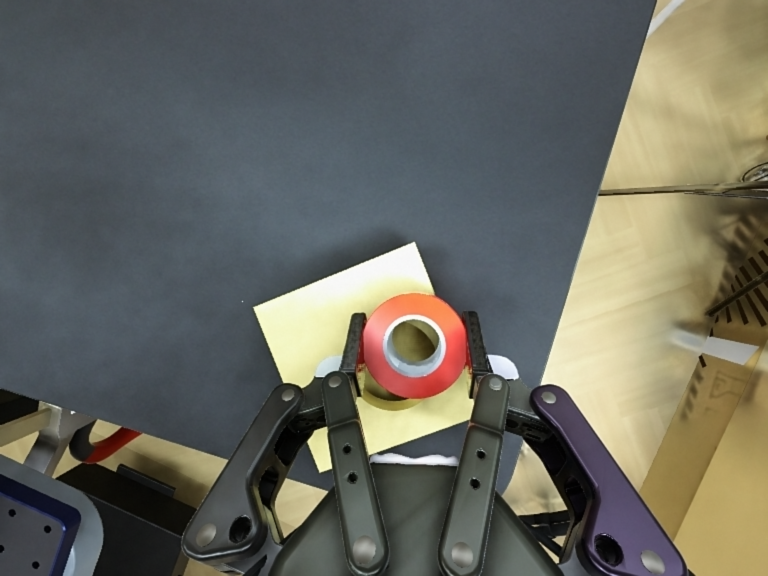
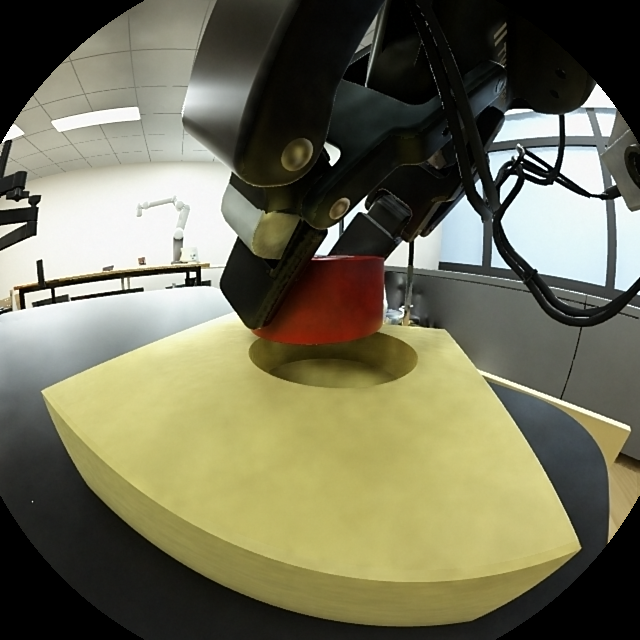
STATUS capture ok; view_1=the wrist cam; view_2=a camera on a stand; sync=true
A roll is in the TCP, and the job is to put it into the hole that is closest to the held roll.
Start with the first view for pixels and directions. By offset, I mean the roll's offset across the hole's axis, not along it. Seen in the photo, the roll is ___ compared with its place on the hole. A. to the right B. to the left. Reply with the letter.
A

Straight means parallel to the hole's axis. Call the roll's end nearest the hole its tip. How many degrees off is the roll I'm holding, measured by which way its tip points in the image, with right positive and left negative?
4°

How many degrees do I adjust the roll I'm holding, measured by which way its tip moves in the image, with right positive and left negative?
-4°

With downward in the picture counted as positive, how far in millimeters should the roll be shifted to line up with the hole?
+16.9 mm
